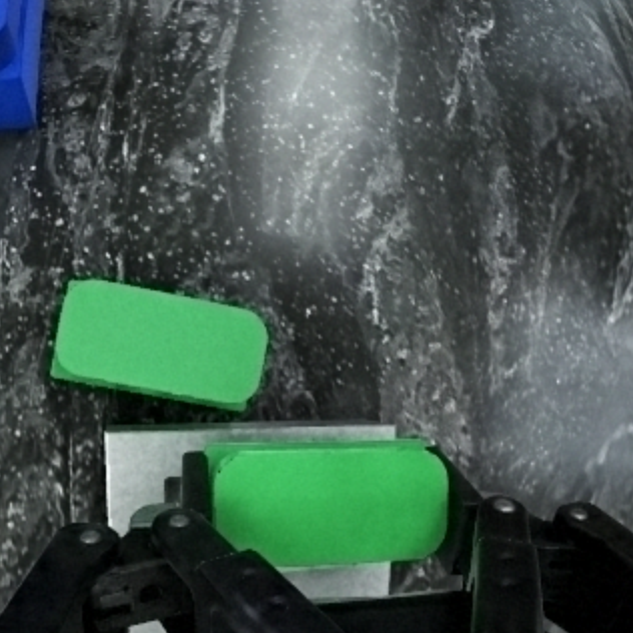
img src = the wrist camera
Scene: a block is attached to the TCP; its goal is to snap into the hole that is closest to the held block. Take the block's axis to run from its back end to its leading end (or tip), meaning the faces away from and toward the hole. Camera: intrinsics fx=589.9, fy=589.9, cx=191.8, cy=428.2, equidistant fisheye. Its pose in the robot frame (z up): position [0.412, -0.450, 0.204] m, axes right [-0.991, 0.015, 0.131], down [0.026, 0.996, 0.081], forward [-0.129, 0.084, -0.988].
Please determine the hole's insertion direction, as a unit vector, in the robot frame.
[0.00, 0.00, -1.00]
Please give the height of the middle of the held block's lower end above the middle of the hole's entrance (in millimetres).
7 mm
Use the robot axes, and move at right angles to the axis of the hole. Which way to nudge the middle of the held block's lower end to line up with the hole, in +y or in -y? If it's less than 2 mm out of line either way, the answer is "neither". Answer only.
+y
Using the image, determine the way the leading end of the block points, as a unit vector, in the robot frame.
[-0.14, 0.09, -0.99]
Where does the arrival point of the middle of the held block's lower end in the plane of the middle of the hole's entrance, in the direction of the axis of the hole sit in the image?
x=300, y=488
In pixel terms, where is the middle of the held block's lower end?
x=308, y=492
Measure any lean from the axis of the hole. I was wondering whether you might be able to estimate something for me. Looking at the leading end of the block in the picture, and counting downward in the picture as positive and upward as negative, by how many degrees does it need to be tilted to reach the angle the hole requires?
-4.9°
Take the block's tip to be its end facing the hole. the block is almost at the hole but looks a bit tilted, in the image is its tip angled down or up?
its tip is angled down.
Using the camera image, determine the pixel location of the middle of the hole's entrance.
x=267, y=524
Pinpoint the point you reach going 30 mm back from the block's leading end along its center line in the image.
x=328, y=504
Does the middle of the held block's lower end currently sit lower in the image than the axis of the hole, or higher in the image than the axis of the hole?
Higher
